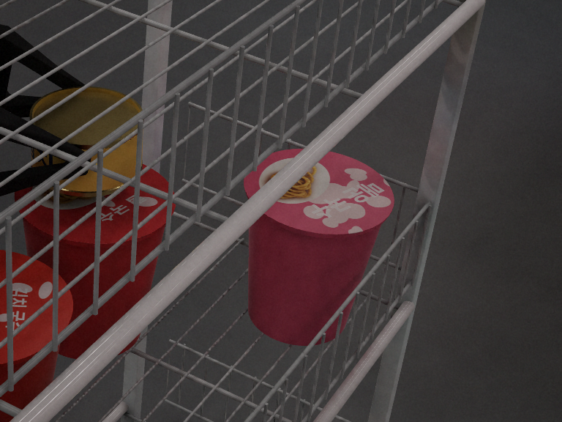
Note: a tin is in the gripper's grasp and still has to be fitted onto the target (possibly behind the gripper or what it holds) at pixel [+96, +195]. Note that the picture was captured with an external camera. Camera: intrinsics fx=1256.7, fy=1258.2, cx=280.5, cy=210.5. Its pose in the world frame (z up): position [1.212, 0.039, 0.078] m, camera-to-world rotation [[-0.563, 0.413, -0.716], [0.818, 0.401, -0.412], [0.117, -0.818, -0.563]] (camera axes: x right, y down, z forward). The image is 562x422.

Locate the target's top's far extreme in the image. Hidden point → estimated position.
(97, 152)

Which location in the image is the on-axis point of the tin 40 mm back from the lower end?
(87, 114)

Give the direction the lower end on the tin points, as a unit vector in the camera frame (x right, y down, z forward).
[-0.09, 0.81, 0.57]

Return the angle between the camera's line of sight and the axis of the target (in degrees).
56 degrees

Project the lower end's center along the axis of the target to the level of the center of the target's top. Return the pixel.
(86, 194)

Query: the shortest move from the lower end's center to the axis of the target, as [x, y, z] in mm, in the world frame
[-4.0, 5.6, 0.0]

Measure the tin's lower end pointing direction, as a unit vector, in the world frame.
[-0.02, 0.02, -1.00]

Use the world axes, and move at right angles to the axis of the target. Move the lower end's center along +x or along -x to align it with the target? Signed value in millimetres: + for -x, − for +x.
4.0

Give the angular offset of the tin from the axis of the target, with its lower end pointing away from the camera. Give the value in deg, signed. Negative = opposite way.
0

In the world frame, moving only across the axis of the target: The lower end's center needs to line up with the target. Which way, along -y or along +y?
+y
